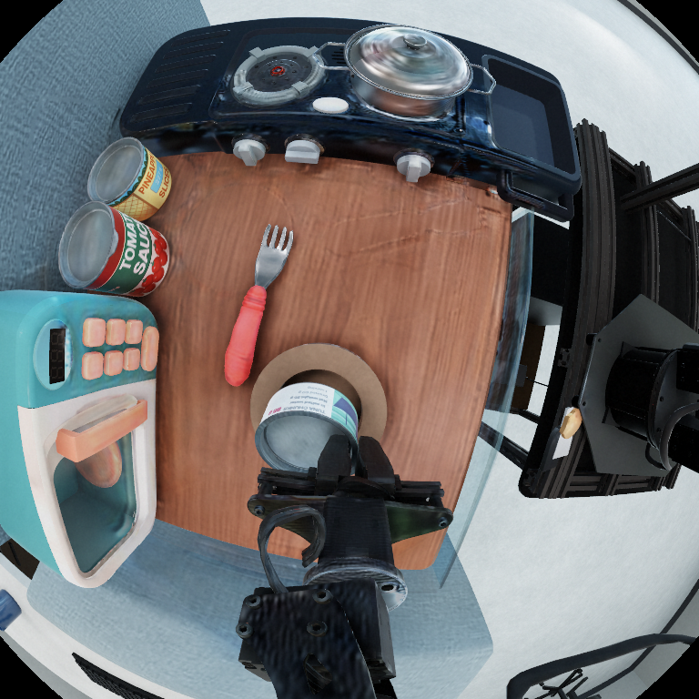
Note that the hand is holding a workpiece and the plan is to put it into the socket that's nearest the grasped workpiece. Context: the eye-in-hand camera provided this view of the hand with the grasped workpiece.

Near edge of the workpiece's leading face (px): (324, 383)
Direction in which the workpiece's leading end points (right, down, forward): [0.04, -0.48, 0.88]
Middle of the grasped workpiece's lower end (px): (312, 418)
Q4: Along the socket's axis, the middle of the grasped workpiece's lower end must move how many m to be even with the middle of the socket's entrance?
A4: Hard to tell at this size: about 0.0000 to 0.0210 m. A closer look would help.
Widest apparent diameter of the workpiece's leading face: 91 px
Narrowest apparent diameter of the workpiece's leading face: 67 px
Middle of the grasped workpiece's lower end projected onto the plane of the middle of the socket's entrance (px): (313, 413)
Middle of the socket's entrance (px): (317, 413)
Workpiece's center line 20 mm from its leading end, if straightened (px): (309, 427)
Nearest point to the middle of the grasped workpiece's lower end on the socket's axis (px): (315, 419)
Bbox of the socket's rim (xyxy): [273, 369, 362, 455]
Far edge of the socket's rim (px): (305, 453)
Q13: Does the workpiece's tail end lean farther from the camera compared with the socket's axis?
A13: Yes
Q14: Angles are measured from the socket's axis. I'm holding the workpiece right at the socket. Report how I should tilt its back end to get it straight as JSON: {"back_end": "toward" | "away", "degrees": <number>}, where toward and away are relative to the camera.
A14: {"back_end": "toward", "degrees": 25}
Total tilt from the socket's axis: 26°
